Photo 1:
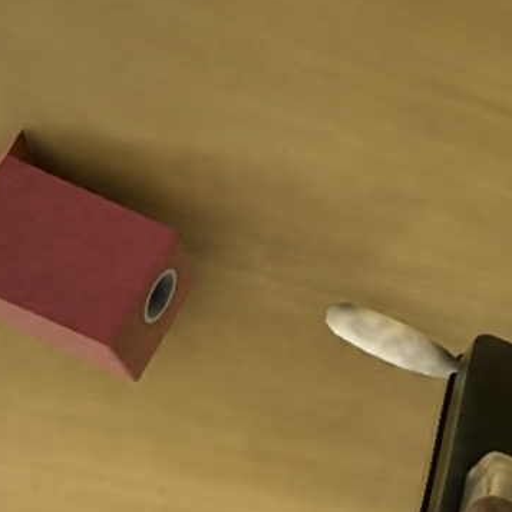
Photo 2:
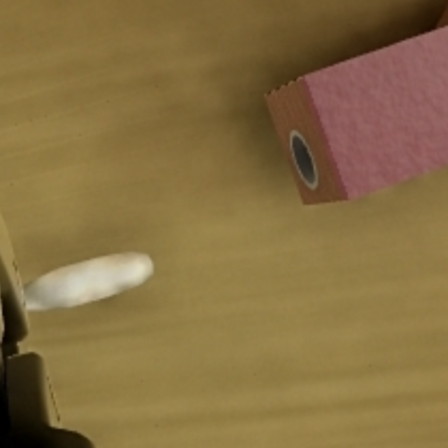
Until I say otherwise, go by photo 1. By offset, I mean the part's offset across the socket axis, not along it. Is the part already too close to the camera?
Yes
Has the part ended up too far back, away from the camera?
No
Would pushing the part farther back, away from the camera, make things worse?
No
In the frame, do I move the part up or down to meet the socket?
down
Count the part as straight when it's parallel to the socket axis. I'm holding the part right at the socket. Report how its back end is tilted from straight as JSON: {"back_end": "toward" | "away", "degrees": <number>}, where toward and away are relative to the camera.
{"back_end": "away", "degrees": 4}
